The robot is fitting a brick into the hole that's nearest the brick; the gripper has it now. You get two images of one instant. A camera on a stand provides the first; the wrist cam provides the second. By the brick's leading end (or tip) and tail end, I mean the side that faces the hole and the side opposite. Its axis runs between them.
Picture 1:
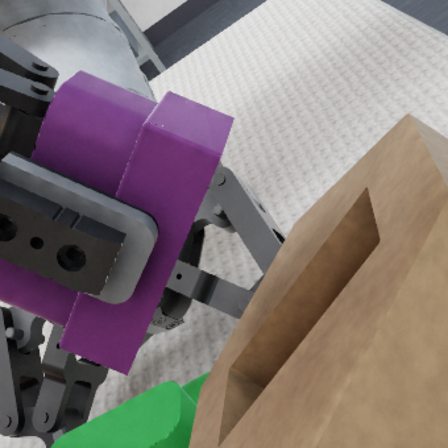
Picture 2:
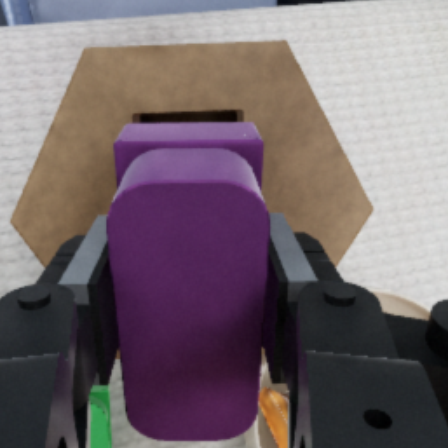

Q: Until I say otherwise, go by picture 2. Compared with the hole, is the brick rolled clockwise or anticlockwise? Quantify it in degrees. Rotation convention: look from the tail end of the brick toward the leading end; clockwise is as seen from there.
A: Clockwise, 1 degree
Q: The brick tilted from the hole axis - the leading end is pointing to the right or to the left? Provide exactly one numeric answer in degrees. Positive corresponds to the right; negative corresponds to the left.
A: 0
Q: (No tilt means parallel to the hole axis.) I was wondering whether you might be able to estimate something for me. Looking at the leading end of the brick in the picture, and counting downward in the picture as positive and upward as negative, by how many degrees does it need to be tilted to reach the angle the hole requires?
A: +10°
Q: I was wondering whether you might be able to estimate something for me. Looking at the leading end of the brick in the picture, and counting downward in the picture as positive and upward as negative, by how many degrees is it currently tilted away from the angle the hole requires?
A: -10°
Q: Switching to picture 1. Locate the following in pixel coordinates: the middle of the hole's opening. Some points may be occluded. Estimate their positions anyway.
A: (294, 314)
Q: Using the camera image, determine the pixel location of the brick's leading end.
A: (181, 245)
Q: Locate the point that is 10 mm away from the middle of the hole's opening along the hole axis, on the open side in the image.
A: (261, 293)
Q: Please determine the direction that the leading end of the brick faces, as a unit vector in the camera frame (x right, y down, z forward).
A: [0.92, 0.39, 0.03]
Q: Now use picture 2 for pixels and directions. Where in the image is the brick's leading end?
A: (191, 242)
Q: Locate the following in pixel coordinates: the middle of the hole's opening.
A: (191, 215)
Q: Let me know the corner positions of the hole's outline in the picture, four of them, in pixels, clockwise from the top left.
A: (131, 113), (243, 109), (244, 306), (144, 309)
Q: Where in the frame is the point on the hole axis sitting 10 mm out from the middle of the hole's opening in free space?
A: (191, 222)
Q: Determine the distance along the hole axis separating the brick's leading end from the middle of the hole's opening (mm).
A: 33.5 mm
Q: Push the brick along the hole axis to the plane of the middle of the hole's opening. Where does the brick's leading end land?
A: (191, 215)
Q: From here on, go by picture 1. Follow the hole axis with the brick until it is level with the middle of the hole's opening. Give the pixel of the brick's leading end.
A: (294, 314)
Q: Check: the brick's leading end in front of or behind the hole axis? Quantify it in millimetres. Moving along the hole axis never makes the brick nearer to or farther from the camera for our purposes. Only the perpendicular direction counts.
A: In front, 0.1 mm
